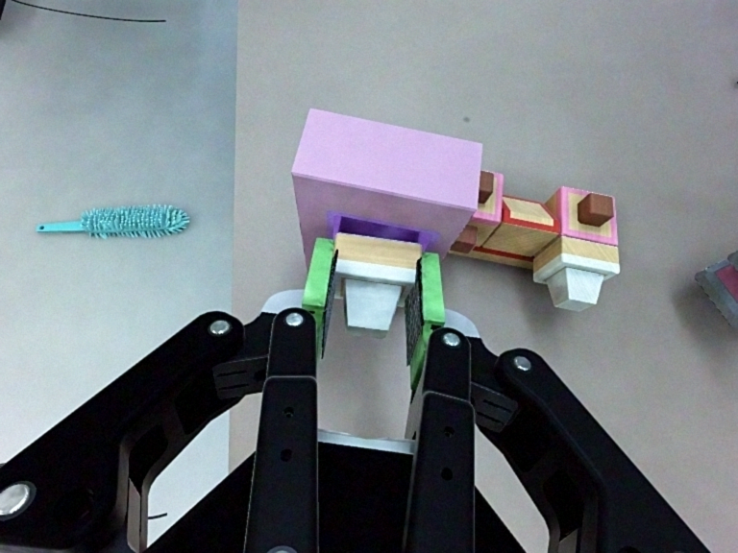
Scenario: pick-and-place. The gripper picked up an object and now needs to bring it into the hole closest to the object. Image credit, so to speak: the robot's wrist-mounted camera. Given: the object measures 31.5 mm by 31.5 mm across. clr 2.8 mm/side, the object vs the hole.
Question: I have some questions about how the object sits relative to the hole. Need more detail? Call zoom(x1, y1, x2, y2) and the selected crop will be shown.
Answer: zoom(260, 150, 470, 360)
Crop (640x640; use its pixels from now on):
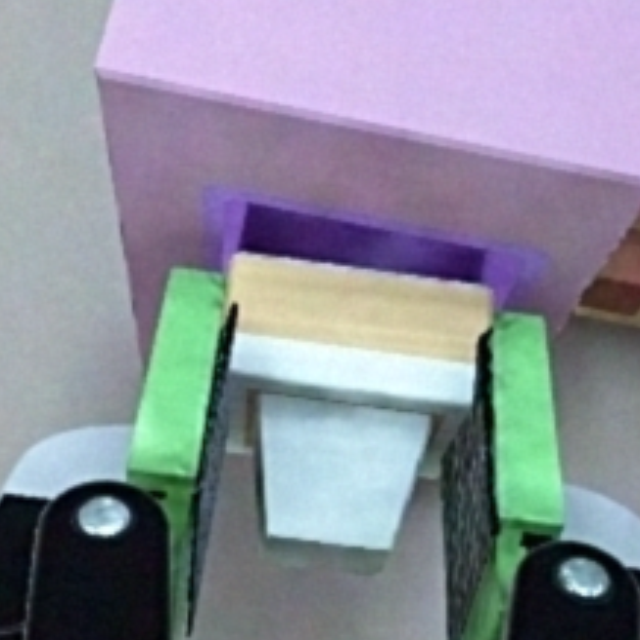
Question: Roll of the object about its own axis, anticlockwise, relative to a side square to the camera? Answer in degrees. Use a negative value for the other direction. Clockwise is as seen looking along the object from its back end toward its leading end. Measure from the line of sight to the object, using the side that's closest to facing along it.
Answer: -3
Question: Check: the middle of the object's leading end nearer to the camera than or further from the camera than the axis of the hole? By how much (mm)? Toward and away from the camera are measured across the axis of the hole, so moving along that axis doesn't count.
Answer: nearer, 3 mm
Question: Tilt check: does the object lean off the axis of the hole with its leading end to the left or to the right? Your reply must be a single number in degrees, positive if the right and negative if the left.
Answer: -4
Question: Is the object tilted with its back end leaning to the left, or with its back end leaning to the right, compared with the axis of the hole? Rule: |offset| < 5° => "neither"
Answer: neither
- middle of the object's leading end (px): (351, 317)
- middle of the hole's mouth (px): (358, 293)
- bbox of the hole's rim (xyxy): [221, 197, 528, 370]
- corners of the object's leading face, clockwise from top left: (231, 246), (496, 283), (449, 376), (230, 346)
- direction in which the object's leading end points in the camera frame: [0.11, -0.93, 0.35]
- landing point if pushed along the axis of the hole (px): (358, 281)
